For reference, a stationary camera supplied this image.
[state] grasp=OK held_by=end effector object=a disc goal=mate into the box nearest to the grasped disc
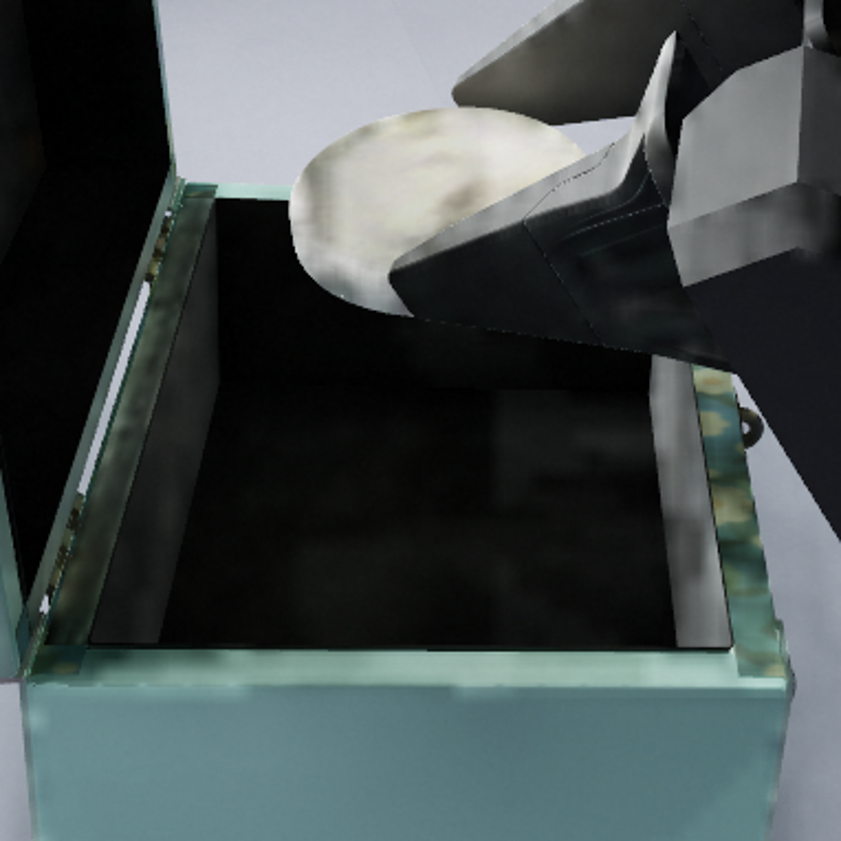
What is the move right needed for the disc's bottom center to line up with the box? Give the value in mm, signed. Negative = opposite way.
-1
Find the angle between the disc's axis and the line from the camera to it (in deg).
54.3°
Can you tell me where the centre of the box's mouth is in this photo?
(433, 387)
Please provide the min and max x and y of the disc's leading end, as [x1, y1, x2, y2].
[295, 142, 597, 320]
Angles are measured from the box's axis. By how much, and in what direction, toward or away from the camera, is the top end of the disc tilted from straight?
5.4° toward the camera
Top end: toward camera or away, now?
toward
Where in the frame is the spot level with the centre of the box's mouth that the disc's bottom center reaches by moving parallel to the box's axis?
(440, 383)
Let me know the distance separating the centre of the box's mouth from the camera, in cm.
37.3 cm
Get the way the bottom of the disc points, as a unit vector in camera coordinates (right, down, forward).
[0.00, 0.85, 0.53]
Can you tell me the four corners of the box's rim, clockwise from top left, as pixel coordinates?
(214, 197), (667, 214), (733, 648), (87, 645)
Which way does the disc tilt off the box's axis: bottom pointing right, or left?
right
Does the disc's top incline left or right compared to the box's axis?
left
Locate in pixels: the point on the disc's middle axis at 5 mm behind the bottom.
(445, 203)
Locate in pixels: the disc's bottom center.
(447, 225)
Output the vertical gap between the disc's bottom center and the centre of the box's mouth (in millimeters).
36 mm
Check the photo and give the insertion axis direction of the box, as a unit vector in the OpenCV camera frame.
[-0.10, 0.89, 0.44]
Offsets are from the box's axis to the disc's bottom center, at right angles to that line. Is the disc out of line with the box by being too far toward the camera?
No
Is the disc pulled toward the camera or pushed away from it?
pushed
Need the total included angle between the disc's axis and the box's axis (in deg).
8.3°
